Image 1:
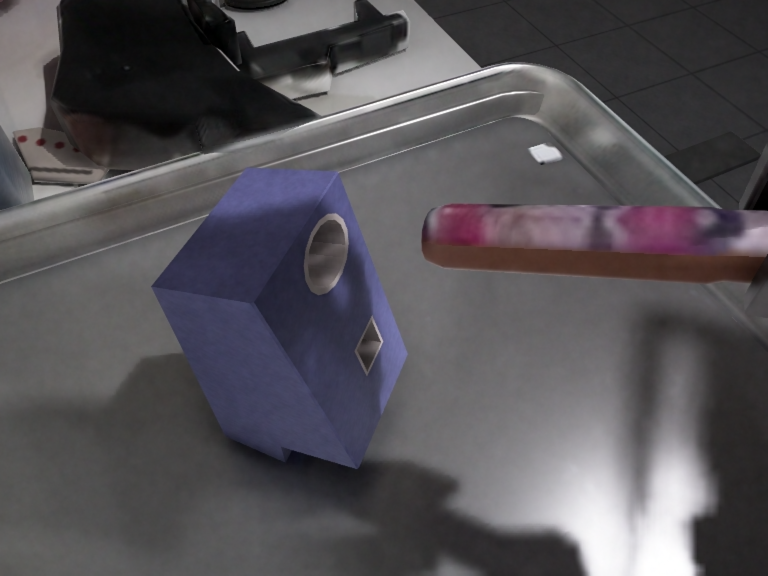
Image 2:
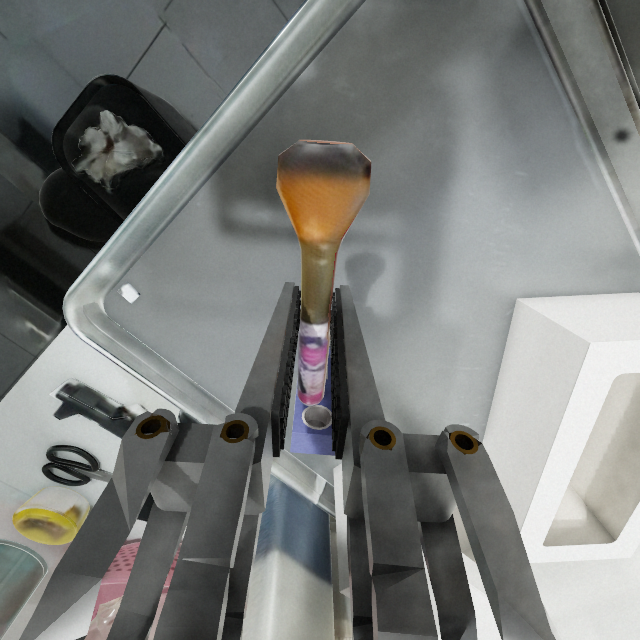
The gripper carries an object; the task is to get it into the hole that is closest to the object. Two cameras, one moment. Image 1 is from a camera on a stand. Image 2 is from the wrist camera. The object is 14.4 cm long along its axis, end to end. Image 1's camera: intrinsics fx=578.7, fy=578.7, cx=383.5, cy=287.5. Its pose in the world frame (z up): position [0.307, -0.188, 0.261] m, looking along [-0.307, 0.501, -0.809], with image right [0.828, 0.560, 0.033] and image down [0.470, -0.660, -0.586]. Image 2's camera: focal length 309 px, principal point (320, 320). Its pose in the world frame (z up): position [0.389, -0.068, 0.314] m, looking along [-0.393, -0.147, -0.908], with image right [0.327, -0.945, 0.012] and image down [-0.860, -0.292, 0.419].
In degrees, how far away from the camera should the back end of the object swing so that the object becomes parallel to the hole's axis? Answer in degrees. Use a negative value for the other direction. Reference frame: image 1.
-2
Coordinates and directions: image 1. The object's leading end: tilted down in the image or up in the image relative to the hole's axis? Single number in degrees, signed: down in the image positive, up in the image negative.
3
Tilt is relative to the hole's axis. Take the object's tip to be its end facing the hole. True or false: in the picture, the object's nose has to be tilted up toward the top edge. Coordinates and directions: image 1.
True
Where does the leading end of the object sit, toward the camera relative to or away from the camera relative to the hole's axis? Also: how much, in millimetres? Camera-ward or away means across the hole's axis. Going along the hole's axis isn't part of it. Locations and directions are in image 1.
3.1 mm away
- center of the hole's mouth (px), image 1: (327, 253)
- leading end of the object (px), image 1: (429, 235)
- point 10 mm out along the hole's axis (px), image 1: (362, 257)
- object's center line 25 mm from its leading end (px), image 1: (537, 238)
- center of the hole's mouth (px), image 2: (317, 416)
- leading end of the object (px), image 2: (310, 398)
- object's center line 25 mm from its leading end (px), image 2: (311, 374)
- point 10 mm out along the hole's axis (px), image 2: (319, 409)
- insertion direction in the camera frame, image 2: [-0.11, 0.73, 0.67]
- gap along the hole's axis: 25.7 mm
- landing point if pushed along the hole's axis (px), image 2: (307, 419)
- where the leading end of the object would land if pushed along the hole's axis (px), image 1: (336, 226)
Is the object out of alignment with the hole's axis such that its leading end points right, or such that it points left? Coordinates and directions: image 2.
right
